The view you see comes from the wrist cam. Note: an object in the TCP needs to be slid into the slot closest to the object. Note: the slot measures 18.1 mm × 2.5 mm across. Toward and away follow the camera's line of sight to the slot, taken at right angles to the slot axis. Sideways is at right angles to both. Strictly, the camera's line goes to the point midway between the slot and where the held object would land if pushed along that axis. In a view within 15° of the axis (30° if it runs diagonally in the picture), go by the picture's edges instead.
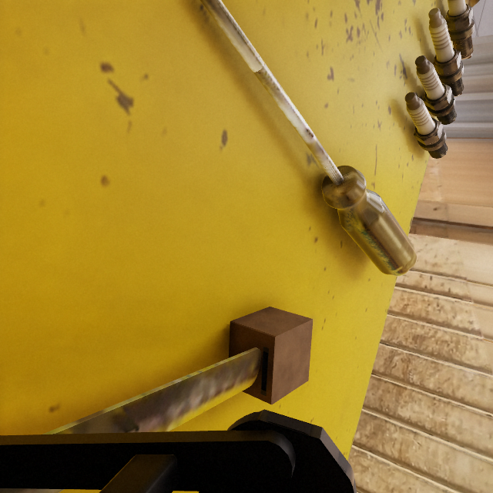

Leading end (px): (258, 364)
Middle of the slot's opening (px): (264, 371)
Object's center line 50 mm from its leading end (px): (188, 396)
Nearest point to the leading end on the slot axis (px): (263, 372)
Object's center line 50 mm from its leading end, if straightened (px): (172, 409)
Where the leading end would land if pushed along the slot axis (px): (260, 363)

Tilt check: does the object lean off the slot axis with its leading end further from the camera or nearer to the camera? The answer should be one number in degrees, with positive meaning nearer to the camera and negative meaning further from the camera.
-12

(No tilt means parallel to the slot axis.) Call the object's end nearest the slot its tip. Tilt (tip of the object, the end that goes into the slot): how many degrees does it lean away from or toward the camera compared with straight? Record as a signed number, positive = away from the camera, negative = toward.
12°

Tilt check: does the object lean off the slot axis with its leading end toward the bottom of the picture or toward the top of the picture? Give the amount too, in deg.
Down, 1°

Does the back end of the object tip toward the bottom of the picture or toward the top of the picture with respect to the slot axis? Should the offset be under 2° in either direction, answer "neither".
neither

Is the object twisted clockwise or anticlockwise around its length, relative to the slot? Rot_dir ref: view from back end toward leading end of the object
Clockwise
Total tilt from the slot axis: 12°
